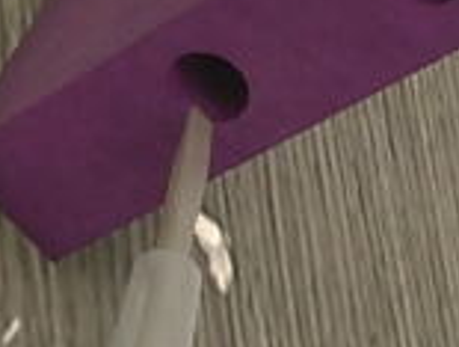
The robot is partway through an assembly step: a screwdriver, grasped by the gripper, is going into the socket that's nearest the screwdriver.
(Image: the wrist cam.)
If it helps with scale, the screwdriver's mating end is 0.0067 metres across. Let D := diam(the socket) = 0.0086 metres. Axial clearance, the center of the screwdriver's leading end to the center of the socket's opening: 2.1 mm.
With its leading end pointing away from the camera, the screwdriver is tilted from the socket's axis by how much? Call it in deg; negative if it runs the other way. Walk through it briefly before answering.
Leading end at (202, 116)
20 mm back along its center line: (172, 249)
If it were straight, that would be at (135, 248)
The difference has a component of 13.3 px toward the camera
At about 7.62 px/mm, that's 13.3 / 7.62 = 1.7 mm
Its rear end leans asin(1.7 / 20) = 5° that way, so its leading end points away from the camera
Answer: 5

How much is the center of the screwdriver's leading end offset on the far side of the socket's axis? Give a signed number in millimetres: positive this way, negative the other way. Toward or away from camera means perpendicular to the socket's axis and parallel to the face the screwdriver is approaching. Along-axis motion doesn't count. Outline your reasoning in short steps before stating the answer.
Leading end at (202, 116), socket at (207, 87)
Gap along the axis ≈ 2.1 mm
Pushed straight in, it lands at (208, 103)
Its miss has a component of 13.7 px away from the camera
Scale that way ≈ 7.6 px/mm
Offset = 13.7 / 7.6 = 1.8 mm
Answer: 1.8

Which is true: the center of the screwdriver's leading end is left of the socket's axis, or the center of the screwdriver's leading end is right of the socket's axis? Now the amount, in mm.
Right, 0.8 mm

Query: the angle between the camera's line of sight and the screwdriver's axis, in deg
38 deg

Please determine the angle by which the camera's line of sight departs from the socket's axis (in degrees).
42 deg

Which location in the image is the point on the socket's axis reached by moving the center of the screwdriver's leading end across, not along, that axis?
(201, 100)

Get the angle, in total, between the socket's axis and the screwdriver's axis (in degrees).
10 deg
